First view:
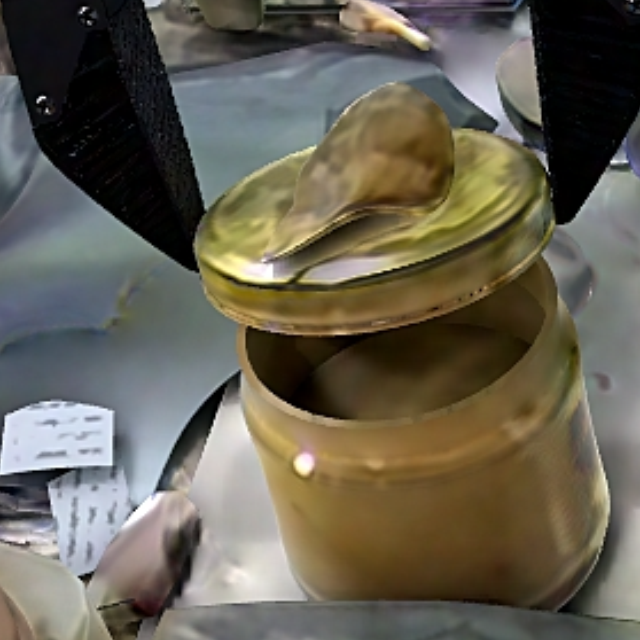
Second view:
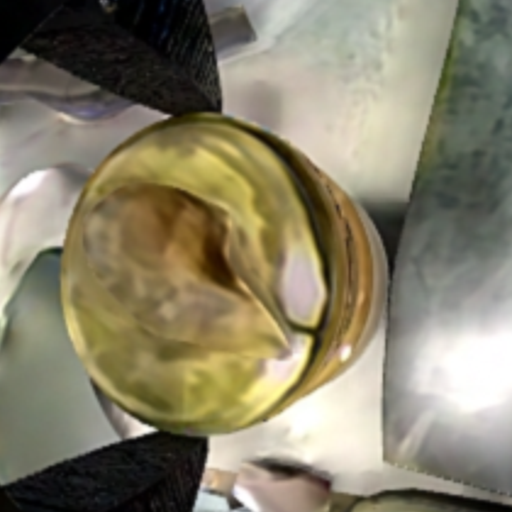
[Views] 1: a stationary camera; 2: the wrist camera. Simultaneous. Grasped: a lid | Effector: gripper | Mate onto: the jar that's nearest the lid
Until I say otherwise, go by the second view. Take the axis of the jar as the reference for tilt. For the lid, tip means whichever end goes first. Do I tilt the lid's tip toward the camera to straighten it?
No.
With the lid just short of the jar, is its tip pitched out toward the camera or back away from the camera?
Out toward the camera
